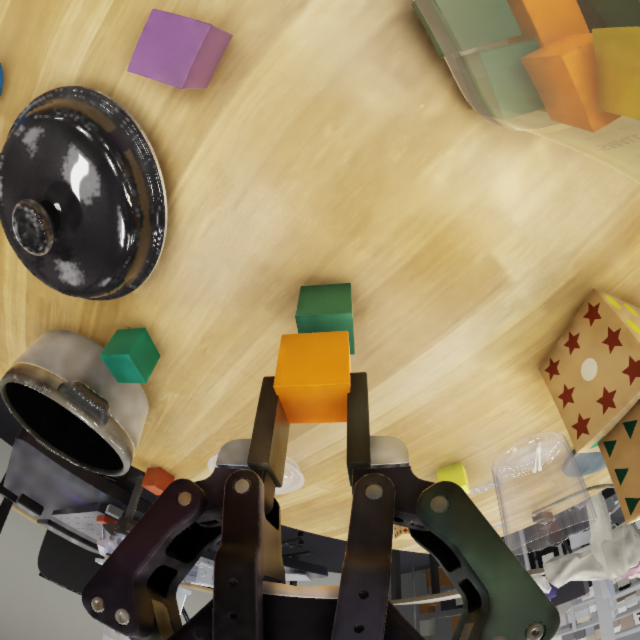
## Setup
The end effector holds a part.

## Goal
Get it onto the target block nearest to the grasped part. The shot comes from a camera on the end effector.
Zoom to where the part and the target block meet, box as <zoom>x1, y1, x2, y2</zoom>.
<zoom>210, 240, 410, 440</zoom>
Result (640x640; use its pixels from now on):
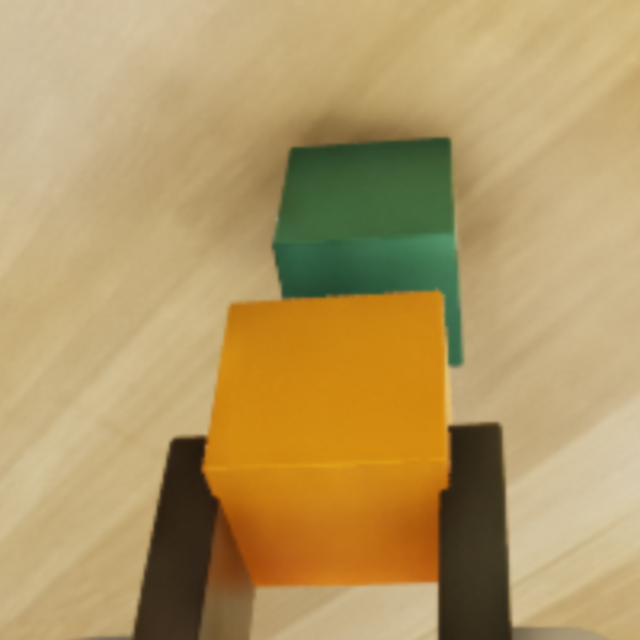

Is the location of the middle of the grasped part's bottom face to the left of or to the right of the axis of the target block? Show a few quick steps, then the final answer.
Leading end at (346, 365), target block at (371, 309)
Gap along the axis ≈ 16.4 mm
Pushed straight on, it lands at (353, 284)
Its miss has a component of 20.1 px left
Scale that way ≈ 7.02 px/mm
Offset = 20.1 / 7.02 = 2.9 mm
So: Left

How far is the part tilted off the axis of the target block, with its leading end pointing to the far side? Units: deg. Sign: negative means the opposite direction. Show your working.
If it were straight, the part would be seen about 44° from end-on
It's seen about 49° from end-on
Its back end leans 49 - 44 = 5° to the far side, so its leading end points to the near side
So: -5

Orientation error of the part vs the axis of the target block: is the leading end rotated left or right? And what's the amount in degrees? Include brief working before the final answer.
Leading end at (346, 365)
20 mm back along its center line: (340, 493)
If it were straight, that would be at (337, 484)
The difference has a component of 3.3 px right
At about 8.57 px/mm, that's 3.3 / 8.57 = 0.4 mm
Its back end leans asin(0.4 / 20) = 1° that way, so its leading end points left
So: Left, 1°

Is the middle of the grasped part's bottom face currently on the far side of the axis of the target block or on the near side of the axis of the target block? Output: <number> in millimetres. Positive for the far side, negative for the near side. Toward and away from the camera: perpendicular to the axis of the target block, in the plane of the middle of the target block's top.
-4.5

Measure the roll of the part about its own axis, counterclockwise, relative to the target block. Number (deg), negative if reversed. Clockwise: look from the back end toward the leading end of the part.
0

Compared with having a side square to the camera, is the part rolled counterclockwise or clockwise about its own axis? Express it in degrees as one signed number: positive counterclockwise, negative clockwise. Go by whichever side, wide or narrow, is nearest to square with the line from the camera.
9

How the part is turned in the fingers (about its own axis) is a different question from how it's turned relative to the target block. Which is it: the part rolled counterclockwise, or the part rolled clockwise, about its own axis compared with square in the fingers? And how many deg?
0°
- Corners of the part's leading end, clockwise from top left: (227, 300), (442, 287), (452, 422), (265, 430)
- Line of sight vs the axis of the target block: 41°
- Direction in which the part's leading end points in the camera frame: [0.04, -0.68, 0.73]
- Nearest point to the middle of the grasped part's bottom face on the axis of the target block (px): (367, 390)
